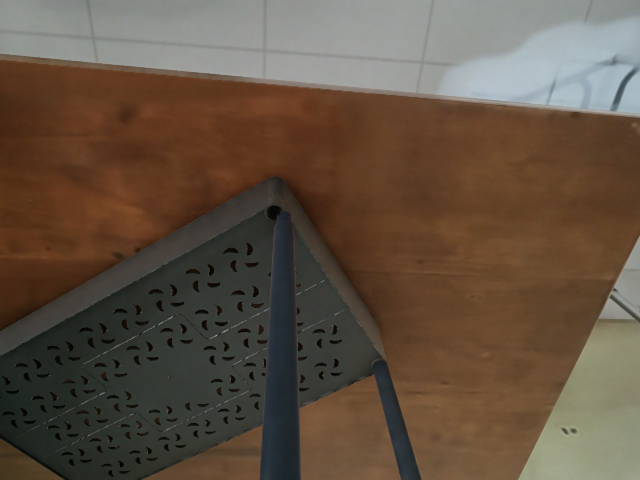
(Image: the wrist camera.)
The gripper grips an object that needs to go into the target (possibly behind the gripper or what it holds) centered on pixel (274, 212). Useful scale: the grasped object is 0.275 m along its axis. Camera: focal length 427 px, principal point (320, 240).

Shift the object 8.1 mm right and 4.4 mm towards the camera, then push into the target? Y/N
No. That move goes the wrong way. Shift the object 8.1 mm left and 4.4 mm towards the camera. Then push it straight in.
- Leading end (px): (284, 218)
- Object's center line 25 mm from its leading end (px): (284, 232)
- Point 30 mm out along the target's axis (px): (274, 229)
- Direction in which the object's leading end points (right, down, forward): [-0.07, -0.50, 0.86]
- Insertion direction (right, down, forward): [-0.08, -0.48, 0.87]
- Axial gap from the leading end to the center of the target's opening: 1.0 mm
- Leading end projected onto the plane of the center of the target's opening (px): (284, 217)
